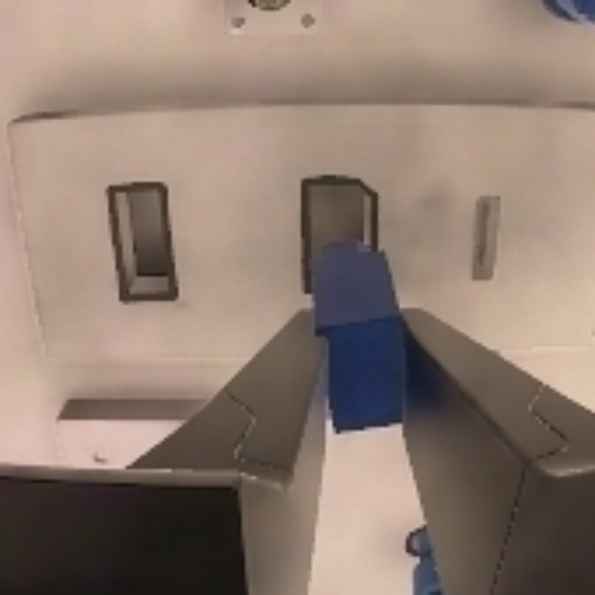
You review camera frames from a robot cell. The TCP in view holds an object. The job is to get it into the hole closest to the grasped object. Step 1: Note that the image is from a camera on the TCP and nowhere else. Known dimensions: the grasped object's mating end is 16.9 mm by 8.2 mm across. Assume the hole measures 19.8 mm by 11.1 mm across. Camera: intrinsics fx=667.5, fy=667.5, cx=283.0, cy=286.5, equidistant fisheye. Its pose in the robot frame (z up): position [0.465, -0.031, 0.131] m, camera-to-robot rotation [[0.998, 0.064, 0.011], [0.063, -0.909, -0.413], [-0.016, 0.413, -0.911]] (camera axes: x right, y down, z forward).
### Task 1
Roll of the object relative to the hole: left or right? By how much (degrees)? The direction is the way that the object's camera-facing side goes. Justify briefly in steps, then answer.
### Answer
Across its leading end, its midline runs from (329, 284) to (373, 278)
Matched to the hole, that would run from (328, 281) to (373, 280)
So it's rolled about 9° left
=> 9° left
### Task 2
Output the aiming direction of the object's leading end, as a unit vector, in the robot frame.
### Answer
[-0.03, 0.15, -0.99]
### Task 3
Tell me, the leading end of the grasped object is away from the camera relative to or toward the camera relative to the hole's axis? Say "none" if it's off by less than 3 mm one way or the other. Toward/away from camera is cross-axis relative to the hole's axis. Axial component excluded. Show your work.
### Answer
Leading end at (351, 281), hole at (340, 236)
Gap along the axis ≈ 7.2 mm
Pushed straight in, it lands at (348, 265)
Its miss has a component of 30.2 px away from the camera
Scale that way ≈ 5.01 px/mm
Offset = 30.2 / 5.01 = 6.0 mm
=> away
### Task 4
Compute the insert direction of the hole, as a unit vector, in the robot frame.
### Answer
[0.00, 0.00, -1.00]
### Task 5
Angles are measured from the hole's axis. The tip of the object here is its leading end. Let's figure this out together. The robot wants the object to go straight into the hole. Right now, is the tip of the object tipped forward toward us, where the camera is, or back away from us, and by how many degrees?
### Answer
Forward toward us, 9 degrees.
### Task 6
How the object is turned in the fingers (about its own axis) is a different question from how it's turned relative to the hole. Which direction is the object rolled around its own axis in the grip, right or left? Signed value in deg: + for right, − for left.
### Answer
-9
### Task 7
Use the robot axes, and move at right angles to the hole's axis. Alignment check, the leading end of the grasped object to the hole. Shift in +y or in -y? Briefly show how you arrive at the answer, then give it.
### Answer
Move right ≈ -0.5 mm, along [0.96, 0.27, 0.00]
Move away from the camera ≈ -6.0 mm, along [0.27, -0.96, 0.00]
y: -0.5 × 0.27 + -6.0 × -0.96 = 5.6 mm
=> +y
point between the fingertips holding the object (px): (352, 339)
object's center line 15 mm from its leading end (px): (359, 332)
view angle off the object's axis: 33°
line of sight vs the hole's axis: 20°
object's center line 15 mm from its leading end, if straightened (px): (358, 320)
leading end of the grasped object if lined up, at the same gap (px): (342, 250)
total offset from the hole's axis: 6.0 mm
